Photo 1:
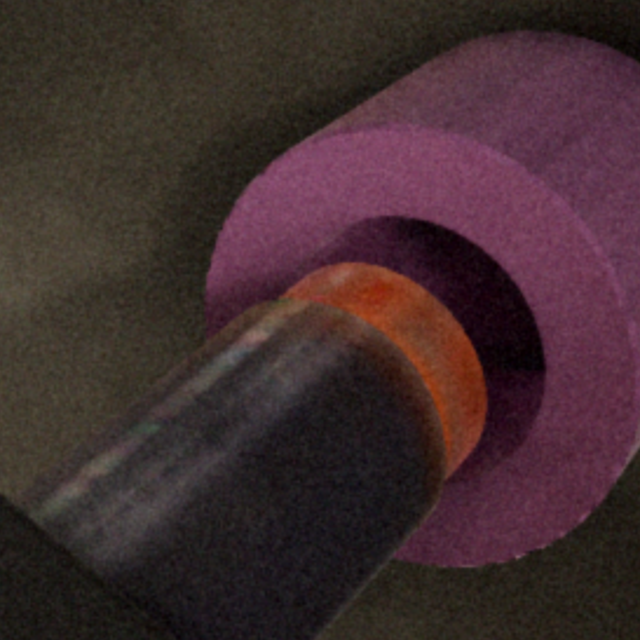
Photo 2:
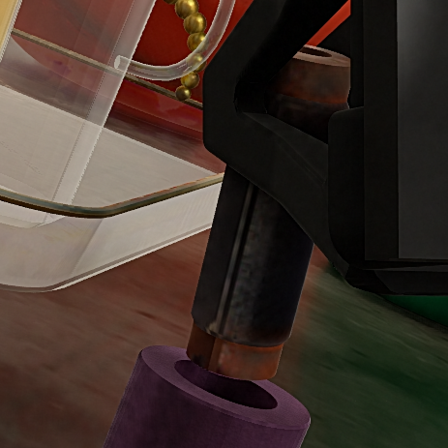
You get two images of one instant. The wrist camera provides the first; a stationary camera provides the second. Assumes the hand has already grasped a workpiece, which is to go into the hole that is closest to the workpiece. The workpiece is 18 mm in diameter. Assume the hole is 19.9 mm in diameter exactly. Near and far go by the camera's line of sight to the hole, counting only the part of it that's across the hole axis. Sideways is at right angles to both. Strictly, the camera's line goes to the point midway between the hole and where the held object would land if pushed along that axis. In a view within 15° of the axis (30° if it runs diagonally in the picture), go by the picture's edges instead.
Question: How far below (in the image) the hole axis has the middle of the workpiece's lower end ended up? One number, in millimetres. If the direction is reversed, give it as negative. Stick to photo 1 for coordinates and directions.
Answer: 0
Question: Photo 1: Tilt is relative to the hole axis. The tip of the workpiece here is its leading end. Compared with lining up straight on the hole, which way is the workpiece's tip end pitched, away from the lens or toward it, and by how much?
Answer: Toward the lens, 9.2°
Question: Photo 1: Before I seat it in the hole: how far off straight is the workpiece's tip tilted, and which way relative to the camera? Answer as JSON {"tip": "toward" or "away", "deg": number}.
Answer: {"tip": "toward", "deg": 9.2}
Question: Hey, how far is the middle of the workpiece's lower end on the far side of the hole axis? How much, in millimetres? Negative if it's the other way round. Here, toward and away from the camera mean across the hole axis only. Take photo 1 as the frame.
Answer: 0
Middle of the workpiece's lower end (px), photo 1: [381, 369]
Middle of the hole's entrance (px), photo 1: [409, 351]
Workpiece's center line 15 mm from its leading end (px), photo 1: [268, 475]
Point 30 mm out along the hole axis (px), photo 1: [216, 535]
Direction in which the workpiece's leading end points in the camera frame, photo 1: [0.54, -0.32, 0.78]
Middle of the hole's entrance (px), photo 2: [225, 384]
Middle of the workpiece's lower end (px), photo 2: [230, 364]
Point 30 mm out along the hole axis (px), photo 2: [288, 231]
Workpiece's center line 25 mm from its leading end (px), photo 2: [263, 233]
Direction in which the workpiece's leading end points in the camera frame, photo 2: [-0.18, 0.93, 0.32]
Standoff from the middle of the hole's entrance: 4 mm
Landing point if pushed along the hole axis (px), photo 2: [222, 382]
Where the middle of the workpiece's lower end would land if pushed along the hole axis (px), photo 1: [401, 350]
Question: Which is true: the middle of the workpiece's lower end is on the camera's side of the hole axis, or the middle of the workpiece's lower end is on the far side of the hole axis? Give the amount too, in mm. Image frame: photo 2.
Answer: 0 mm
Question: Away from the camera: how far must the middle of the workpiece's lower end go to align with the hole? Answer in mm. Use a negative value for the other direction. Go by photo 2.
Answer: 0
